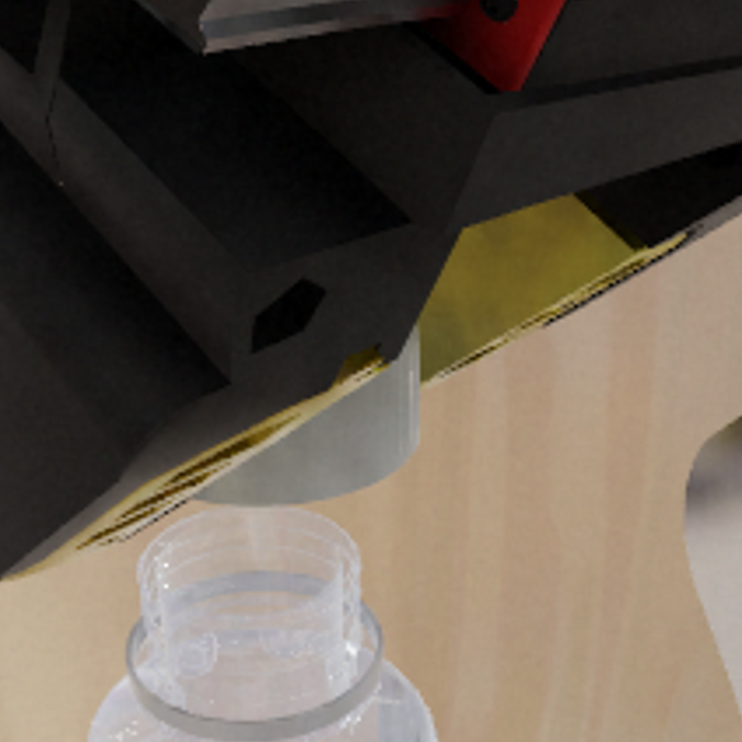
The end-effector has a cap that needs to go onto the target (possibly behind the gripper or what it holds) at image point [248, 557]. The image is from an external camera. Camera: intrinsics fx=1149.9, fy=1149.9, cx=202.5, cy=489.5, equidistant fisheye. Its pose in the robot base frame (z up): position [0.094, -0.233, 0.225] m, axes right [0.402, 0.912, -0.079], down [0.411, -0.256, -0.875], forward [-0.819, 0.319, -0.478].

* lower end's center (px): [269, 433]
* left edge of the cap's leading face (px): [120, 442]
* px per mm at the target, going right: 7.8
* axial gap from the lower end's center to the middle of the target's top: 19 mm
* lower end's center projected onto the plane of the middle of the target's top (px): [277, 572]
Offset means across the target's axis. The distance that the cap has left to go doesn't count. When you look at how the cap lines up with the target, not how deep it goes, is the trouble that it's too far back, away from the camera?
No
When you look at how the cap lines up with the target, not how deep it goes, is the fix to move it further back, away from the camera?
Yes
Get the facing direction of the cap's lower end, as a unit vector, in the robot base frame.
[0.00, -0.01, -1.00]
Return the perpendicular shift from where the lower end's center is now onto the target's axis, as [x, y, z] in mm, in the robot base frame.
[-5.1, -1.6, 0.0]
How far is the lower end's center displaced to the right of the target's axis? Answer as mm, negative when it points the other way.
+4
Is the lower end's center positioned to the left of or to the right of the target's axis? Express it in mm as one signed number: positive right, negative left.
+4
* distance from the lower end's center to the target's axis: 5 mm
